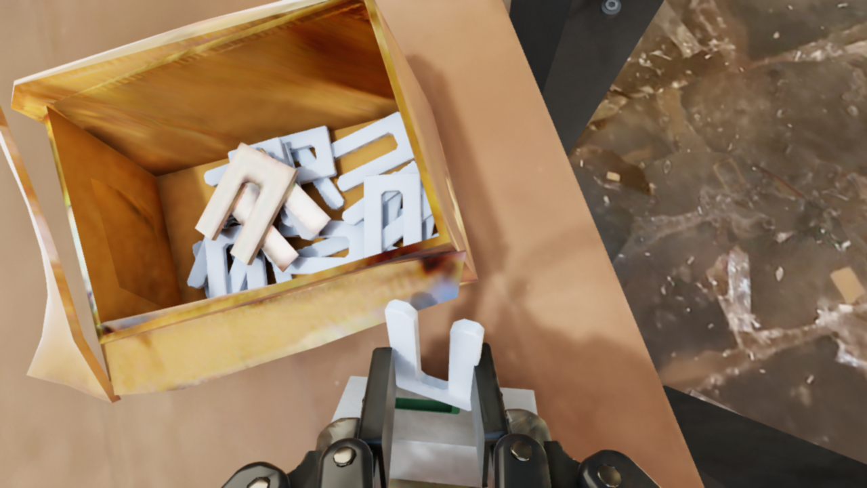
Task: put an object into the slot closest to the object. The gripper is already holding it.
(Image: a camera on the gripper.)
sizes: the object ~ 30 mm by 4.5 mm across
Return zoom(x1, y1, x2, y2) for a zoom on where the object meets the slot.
zoom(260, 178, 570, 488)
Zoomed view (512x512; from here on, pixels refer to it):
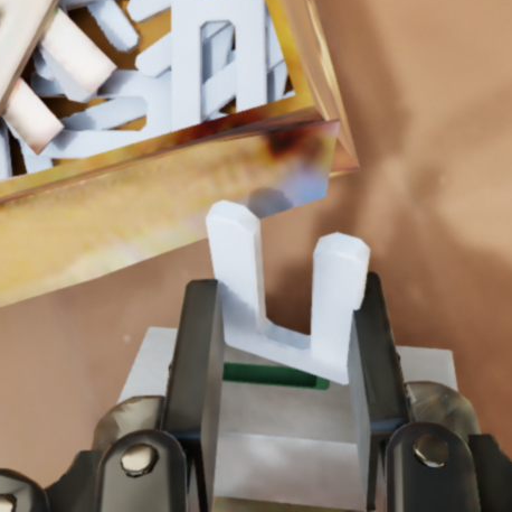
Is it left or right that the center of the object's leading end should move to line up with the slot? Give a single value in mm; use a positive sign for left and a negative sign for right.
8
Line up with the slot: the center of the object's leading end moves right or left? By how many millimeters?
Left, 8 mm
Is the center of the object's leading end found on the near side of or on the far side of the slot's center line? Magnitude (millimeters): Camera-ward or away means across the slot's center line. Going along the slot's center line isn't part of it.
Near side, 11 mm
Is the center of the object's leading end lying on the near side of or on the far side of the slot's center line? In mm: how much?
Near side, 11 mm
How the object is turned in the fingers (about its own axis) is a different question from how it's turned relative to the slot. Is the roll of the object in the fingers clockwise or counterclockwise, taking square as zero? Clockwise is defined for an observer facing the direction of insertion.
Clockwise
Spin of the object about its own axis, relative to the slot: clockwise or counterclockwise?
Clockwise
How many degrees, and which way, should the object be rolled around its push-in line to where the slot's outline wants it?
13° counterclockwise.
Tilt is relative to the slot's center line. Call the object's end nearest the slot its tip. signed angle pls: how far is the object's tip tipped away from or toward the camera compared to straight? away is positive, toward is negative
+19°
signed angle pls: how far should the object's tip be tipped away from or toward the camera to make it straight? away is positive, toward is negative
-19°
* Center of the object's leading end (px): (288,356)
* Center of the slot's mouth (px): (256,374)
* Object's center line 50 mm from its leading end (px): (285,227)
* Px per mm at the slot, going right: 3.9
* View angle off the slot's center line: 43°
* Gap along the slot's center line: 17 mm
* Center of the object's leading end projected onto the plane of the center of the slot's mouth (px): (288,408)
